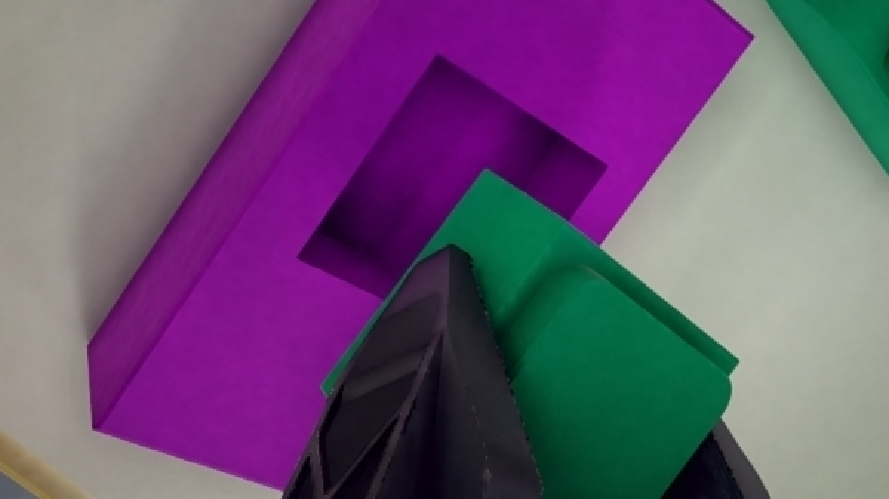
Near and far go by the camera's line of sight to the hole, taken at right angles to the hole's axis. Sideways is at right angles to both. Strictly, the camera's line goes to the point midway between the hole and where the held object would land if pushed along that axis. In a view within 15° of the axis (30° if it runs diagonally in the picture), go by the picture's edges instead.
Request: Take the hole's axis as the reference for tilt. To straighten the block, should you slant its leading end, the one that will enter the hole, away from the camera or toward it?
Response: toward
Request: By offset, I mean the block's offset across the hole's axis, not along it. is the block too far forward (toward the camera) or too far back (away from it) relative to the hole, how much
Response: too far back, 5.1 mm
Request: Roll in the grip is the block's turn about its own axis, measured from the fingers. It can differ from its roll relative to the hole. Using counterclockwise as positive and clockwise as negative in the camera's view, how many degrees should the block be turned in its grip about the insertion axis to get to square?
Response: +6°
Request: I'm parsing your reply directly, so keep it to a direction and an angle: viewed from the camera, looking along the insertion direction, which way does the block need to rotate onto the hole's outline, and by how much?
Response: counterclockwise 6°
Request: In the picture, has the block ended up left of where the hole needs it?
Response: Yes
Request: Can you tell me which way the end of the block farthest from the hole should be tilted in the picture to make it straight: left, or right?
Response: Left
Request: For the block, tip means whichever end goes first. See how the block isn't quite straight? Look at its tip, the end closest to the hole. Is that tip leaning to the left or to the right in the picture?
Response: Left
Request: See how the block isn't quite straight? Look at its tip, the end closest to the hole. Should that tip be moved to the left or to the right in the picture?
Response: Right
